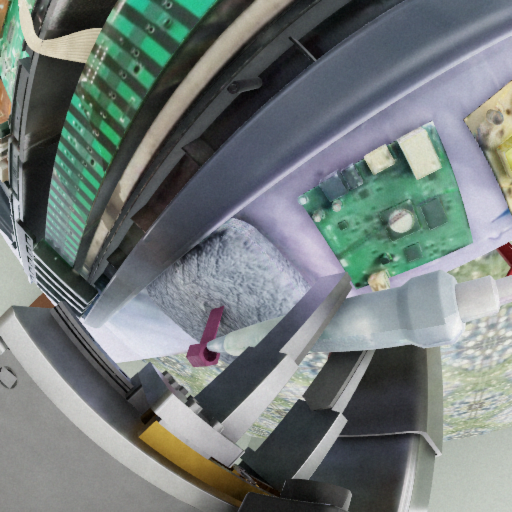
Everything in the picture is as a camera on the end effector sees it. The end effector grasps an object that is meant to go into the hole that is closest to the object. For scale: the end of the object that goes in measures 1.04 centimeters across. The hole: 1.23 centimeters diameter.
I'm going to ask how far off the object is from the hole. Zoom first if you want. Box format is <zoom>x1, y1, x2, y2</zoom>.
<zoom>170, 290, 270, 390</zoom>
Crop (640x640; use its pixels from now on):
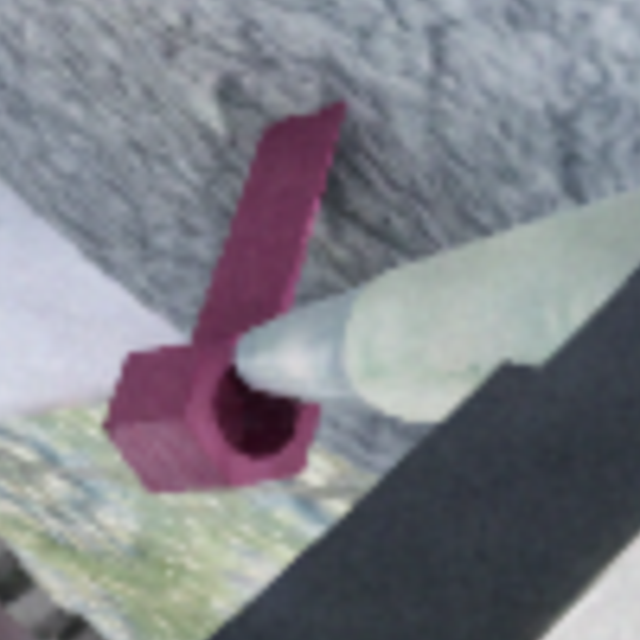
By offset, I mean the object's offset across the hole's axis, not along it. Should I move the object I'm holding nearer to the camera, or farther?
I should move it nearer.
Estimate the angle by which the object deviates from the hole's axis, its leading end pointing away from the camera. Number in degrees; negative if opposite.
9
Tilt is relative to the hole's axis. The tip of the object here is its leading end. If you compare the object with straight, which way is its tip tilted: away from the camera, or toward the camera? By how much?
Away from the camera, 9 degrees
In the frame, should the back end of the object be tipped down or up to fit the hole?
up
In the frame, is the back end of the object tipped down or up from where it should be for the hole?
down
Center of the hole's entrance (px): [256, 408]
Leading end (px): [263, 358]
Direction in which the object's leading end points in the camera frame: [-0.59, 0.32, 0.74]
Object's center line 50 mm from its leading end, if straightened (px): [555, 302]
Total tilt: 9°
